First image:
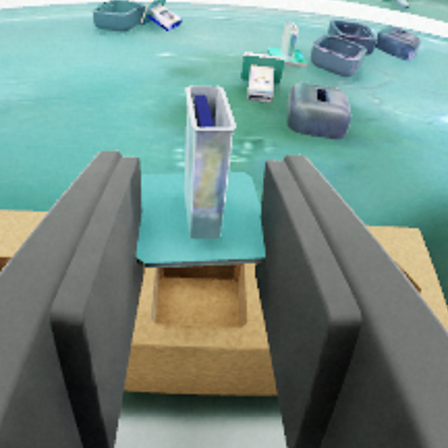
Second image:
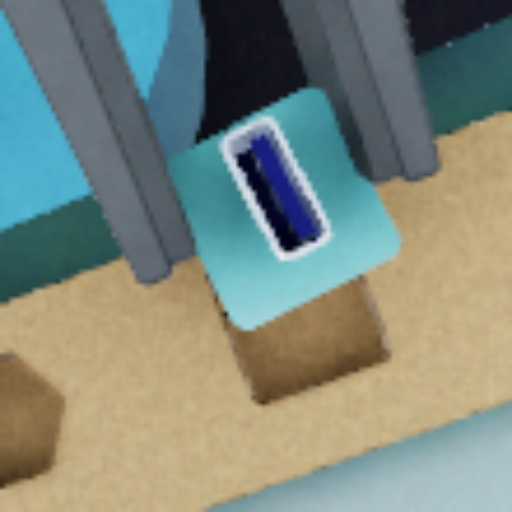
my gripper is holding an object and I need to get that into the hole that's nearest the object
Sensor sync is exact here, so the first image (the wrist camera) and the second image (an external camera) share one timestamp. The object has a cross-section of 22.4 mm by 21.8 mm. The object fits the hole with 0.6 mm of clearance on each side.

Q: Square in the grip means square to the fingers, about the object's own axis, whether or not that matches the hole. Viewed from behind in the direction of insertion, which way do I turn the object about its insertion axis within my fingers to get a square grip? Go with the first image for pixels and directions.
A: Clockwise
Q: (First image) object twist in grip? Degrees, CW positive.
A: -6°
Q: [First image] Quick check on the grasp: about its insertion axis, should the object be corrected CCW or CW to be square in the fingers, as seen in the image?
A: CW
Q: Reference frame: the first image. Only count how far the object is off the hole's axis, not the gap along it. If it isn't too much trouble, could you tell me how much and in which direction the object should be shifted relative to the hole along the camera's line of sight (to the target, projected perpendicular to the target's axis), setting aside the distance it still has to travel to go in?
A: 10.3 mm away from the camera
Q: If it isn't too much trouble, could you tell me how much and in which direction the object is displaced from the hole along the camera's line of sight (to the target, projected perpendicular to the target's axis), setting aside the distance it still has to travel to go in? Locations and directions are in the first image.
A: 10.3 mm toward the camera
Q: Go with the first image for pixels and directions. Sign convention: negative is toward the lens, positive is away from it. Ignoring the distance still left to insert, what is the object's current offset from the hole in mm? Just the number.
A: -10.3
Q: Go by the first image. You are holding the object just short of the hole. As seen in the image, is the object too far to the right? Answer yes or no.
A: No
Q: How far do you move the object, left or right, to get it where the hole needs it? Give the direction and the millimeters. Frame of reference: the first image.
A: 1.1 mm right
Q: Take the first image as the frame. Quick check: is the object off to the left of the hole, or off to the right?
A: It's off to the left.
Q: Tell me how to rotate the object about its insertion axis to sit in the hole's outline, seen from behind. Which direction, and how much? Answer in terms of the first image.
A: Clockwise, 7 degrees
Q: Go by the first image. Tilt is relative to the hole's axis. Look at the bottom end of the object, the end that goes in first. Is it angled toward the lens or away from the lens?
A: toward
